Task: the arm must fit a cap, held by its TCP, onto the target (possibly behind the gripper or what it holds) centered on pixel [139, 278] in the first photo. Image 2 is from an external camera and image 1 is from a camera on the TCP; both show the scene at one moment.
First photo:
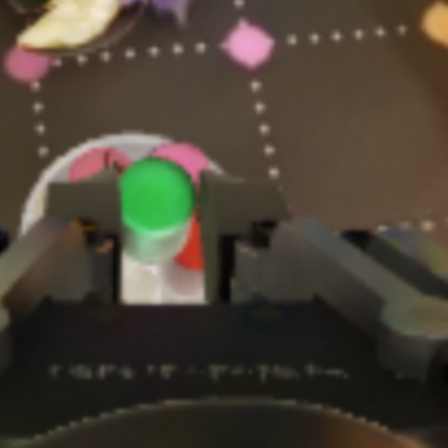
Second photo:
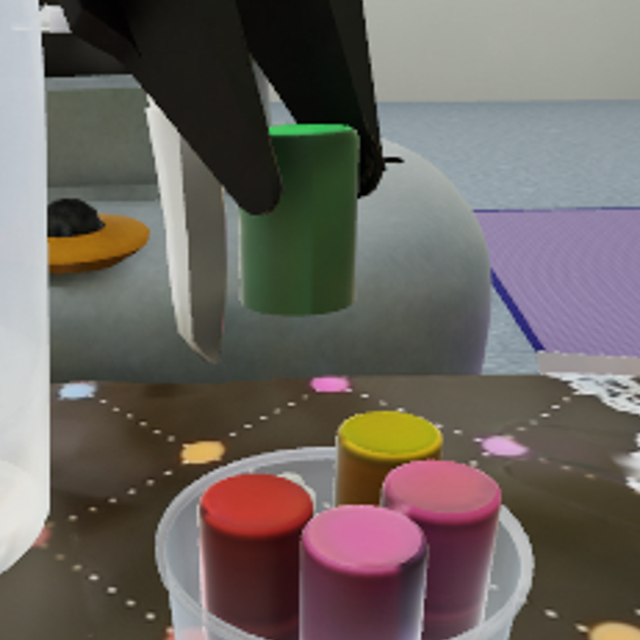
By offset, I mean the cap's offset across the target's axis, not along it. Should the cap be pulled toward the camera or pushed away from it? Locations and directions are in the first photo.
pulled
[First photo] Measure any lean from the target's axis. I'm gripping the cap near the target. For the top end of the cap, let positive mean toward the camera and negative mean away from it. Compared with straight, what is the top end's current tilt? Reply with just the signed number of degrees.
4
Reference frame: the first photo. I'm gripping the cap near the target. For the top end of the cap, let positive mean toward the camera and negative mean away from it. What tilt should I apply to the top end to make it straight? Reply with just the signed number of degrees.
-4
